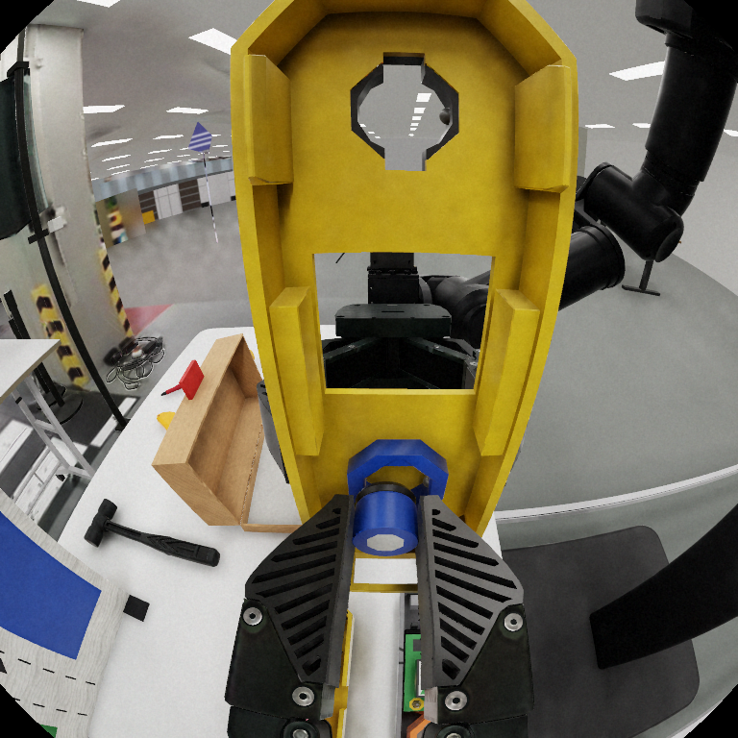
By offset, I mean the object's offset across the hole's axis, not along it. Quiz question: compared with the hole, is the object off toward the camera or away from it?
Away from it
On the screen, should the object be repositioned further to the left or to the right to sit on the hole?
It should be repositioned further to the right.
